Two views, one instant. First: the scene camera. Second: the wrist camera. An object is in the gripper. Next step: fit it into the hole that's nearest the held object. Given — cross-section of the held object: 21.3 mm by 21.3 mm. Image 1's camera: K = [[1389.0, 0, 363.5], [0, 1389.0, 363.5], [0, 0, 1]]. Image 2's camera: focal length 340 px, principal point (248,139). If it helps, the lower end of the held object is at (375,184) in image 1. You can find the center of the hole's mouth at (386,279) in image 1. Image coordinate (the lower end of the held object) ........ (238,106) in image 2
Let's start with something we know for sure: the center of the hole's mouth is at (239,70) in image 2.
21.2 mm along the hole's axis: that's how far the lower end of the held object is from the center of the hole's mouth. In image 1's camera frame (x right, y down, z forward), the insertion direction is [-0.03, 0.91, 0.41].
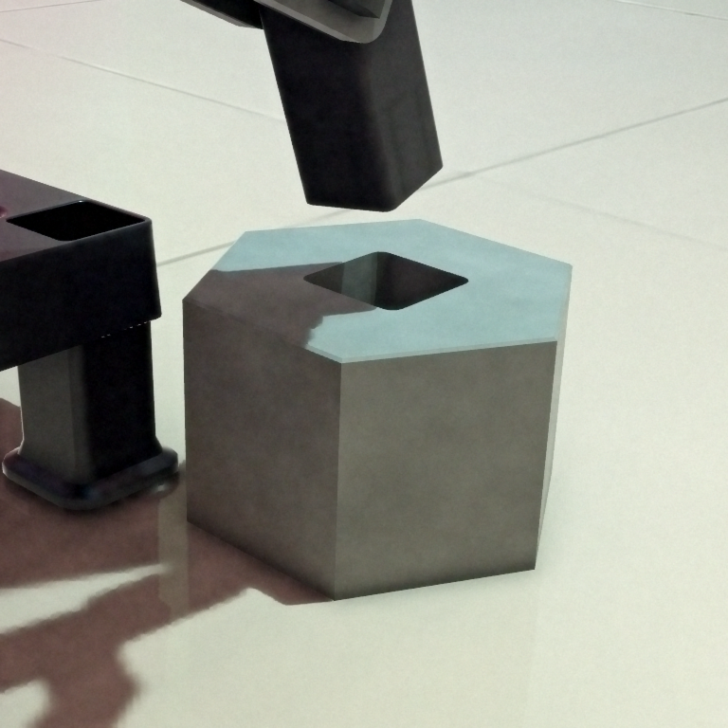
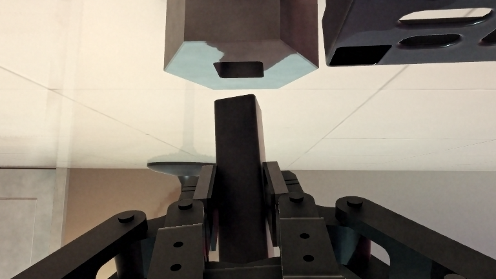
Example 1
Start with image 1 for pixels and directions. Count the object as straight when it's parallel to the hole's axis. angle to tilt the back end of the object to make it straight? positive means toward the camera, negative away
-7.6°
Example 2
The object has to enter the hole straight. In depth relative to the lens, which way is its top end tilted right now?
Toward the lens
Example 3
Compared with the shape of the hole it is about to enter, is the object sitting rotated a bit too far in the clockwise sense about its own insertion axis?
No
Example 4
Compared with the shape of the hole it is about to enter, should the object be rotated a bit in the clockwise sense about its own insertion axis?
Yes
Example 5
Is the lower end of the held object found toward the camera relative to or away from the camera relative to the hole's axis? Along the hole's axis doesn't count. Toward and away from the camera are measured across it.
toward
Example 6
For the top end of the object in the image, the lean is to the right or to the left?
left
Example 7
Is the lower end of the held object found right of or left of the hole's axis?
left
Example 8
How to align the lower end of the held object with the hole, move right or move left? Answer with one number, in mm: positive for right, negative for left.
+3.0
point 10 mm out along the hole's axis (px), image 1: (388,233)
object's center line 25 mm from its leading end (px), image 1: (349,65)
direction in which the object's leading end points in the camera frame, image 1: [0.20, 0.84, 0.51]
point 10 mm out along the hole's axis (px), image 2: (239,88)
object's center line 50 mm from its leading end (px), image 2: (244,200)
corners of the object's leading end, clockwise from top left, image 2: (212,99), (254,92), (262,112), (224,117)
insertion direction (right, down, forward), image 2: [0.01, -0.99, 0.14]
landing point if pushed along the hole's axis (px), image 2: (239,67)
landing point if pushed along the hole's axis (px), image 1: (371,284)
